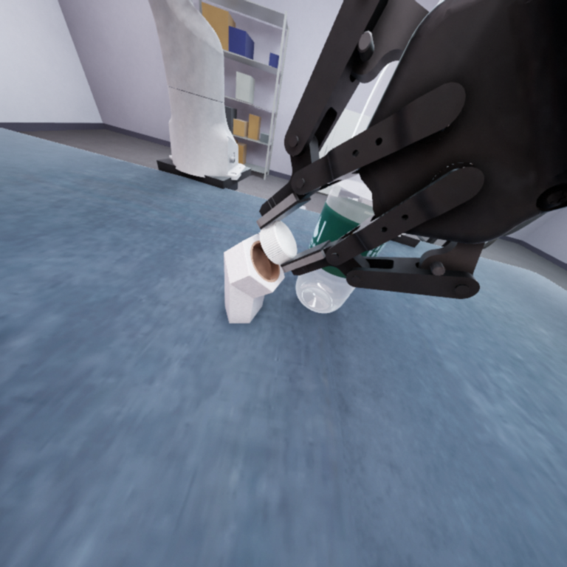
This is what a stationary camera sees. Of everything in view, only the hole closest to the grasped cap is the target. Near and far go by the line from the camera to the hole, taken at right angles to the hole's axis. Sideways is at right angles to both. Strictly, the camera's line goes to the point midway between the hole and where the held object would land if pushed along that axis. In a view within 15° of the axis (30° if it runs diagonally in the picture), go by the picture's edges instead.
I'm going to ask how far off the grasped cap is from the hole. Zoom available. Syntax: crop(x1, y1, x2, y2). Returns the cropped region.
crop(200, 220, 300, 320)
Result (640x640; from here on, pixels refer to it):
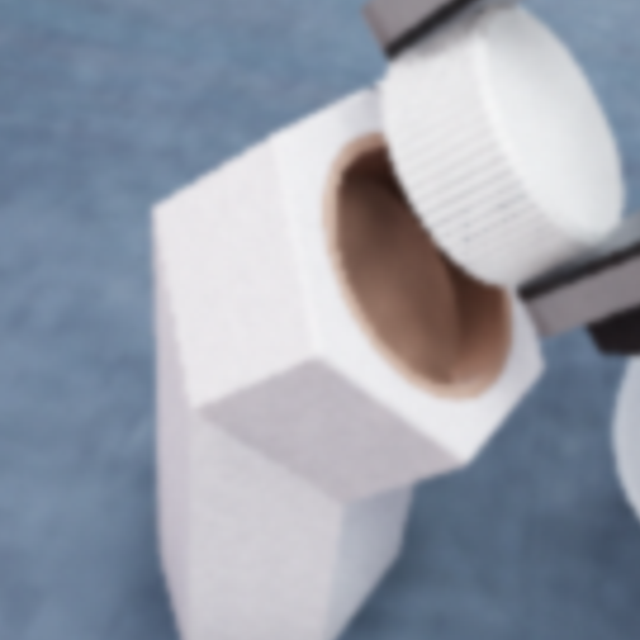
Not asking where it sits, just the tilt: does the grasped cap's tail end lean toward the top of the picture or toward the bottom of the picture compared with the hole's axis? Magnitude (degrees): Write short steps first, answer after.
Leading end at (466, 170)
10 mm back along its center line: (532, 135)
If it were straight, that would be at (530, 137)
The difference has a component of 1.3 px toward the top of the picture
At about 8.59 px/mm, that's 1.3 / 8.59 = 0.2 mm
Its tail end leans asin(0.2 / 10) = 1° that way, so its leading end points toward the bottom of the picture
Answer: up, 1 deg
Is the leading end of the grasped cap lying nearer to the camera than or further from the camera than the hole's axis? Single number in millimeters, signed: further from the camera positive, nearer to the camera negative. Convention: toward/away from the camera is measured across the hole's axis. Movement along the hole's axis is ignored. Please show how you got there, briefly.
Leading end at (466, 170), hole at (426, 265)
Gap along the axis ≈ 11.8 mm
Pushed straight in, it lands at (396, 205)
Its miss has a component of 0.7 px nearer to the camera
Scale that way ≈ 4.36 px/mm
Offset = 0.7 / 4.36 = 0.2 mm
Answer: -0.2
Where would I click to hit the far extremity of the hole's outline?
(484, 235)
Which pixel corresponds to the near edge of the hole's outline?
(357, 303)
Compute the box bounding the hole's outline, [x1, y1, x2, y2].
[334, 147, 503, 386]
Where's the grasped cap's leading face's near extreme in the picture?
(406, 194)
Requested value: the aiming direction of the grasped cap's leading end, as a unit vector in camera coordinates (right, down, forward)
[-0.81, 0.31, 0.49]
